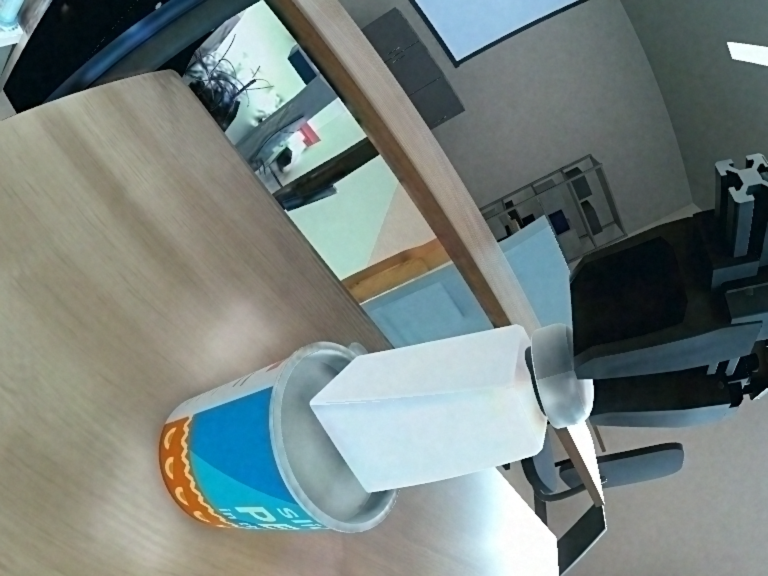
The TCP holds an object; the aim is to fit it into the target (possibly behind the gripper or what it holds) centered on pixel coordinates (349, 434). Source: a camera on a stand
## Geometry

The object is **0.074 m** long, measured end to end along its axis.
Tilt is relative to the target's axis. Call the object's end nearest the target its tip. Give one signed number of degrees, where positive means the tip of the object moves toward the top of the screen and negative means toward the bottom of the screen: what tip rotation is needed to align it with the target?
-5
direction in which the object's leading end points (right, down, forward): [-0.80, 0.32, 0.50]
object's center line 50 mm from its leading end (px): (504, 392)
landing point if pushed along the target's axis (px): (349, 424)
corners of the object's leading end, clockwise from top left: (356, 350), (403, 432), (366, 494), (306, 403)
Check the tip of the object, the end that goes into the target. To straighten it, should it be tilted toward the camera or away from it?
Toward the camera
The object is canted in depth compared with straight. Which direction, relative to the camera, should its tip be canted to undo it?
Toward the camera
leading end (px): (361, 420)
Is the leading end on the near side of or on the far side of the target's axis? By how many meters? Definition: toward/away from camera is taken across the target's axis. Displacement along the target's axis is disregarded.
far side, 0.0016 m
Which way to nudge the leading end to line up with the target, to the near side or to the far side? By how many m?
near side, 0.0016 m
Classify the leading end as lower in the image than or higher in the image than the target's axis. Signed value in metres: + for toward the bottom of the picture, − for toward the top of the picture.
-0.0034
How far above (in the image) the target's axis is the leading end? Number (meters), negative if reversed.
0.0034
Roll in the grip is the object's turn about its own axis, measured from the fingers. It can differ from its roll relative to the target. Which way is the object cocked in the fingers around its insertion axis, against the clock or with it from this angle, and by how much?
With the clock, 33°
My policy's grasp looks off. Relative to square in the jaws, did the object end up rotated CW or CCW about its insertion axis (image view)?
CW
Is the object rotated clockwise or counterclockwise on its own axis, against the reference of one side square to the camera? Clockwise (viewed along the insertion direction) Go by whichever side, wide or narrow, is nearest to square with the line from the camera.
counterclockwise
